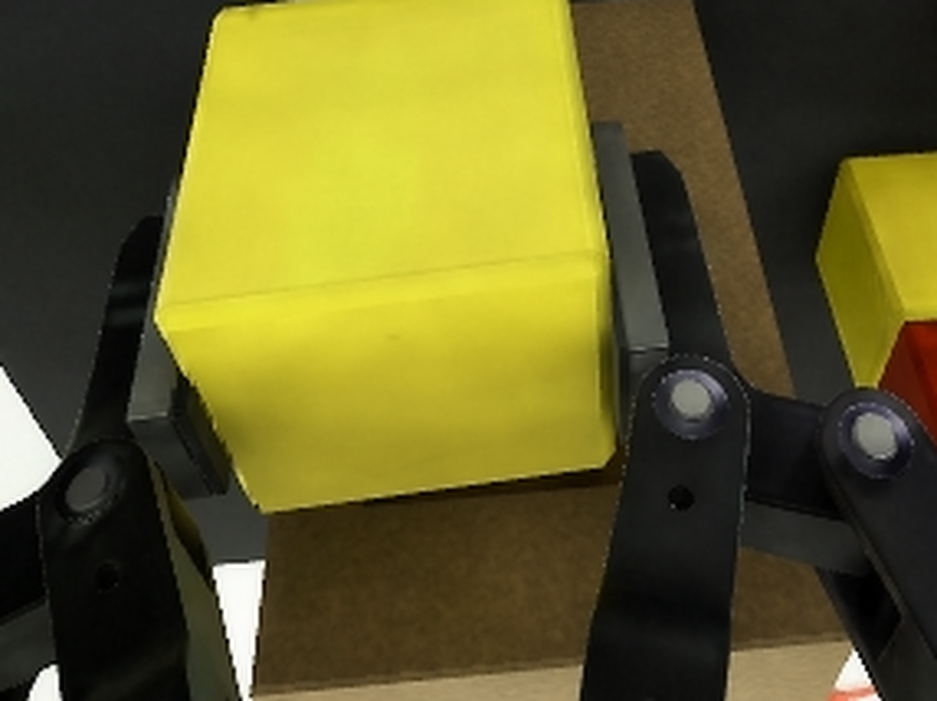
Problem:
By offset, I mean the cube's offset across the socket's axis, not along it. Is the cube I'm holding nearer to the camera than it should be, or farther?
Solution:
It's nearer than it should be.

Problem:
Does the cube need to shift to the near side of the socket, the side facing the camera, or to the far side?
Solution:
far

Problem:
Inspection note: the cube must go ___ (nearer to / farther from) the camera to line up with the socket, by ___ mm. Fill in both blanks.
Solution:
Farther from, 10.2 mm

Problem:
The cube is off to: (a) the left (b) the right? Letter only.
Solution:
a

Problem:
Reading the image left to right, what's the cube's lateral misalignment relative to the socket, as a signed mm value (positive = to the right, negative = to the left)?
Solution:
-11.5 mm

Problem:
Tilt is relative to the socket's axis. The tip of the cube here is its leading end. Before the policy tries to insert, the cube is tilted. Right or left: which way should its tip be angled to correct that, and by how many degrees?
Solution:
Left, 3.9 degrees
